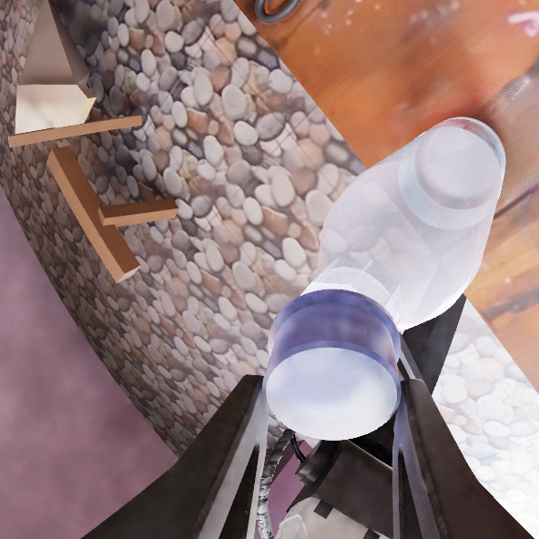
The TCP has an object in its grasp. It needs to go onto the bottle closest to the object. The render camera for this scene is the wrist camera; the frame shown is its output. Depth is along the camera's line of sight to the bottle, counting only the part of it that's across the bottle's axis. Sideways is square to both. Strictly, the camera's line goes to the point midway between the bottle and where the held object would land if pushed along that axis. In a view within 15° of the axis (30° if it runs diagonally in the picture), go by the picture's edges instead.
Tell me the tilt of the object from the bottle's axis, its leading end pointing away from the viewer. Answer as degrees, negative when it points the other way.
13
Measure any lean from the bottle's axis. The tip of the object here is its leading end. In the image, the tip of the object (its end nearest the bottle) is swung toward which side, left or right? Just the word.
left
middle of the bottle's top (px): (337, 325)
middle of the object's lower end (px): (334, 345)
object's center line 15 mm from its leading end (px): (332, 383)
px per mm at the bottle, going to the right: 3.7
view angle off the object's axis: 36 degrees
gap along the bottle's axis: 7.3 mm
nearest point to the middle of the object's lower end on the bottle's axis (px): (325, 340)
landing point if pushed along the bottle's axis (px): (345, 330)
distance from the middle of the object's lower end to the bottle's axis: 2.5 mm
